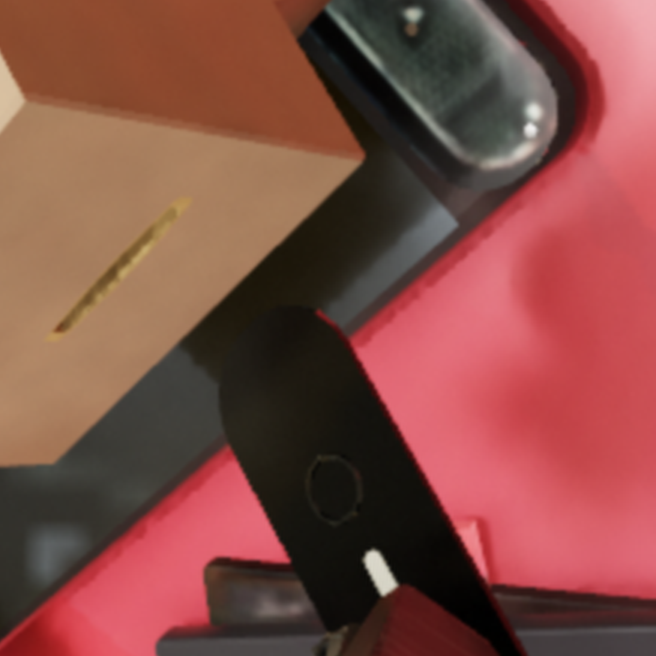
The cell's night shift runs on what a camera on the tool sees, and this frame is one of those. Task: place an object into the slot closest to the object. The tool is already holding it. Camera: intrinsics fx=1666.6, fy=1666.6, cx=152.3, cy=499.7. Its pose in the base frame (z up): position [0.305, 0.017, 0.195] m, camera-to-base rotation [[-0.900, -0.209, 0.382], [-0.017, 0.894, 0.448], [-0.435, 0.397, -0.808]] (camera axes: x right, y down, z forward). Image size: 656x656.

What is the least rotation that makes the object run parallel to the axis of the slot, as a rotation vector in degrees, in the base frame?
[1, 1, 1]

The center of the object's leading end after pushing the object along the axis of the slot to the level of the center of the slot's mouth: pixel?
[197, 231]

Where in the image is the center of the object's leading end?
[249, 326]

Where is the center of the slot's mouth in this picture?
[116, 272]

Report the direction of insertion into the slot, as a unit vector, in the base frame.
[0.69, -0.59, -0.42]

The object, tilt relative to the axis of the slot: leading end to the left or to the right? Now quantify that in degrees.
0 deg

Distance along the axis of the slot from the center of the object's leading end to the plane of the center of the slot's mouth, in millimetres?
11.2 mm

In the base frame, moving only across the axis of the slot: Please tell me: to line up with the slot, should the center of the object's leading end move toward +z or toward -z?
+z

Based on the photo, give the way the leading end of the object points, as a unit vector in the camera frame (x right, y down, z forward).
[-0.43, -0.85, 0.32]

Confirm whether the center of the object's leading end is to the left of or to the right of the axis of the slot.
Right

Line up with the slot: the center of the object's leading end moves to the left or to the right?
Left
